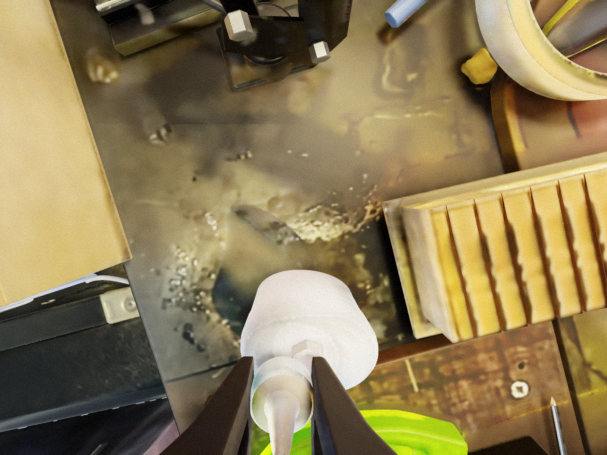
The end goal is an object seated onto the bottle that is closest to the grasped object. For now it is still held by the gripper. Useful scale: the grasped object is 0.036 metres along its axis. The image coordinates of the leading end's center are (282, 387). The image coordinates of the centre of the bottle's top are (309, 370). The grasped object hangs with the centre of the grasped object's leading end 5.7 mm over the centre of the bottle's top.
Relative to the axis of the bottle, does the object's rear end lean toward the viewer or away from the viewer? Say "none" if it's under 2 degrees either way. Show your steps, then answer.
If it were straight, the object would be seen about 26° from end-on
It's seen about 20° from end-on
Its rear end leans 26 - 20 = 6° toward the viewer, so its leading end points away from the viewer
So: Toward
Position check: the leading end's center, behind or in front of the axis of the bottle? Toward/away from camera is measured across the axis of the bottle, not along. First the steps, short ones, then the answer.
Leading end at (282, 387), bottle at (309, 370)
Gap along the axis ≈ 5.7 mm
Pushed straight on, it lands at (283, 377)
Its miss has a component of 7.9 px away from the viewer
Scale that way ≈ 3.45 px/mm
Offset = 7.9 / 3.45 = 2.3 mm
So: Behind
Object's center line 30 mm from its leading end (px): (281, 445)
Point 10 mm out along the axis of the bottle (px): (309, 386)
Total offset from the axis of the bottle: 7.6 mm
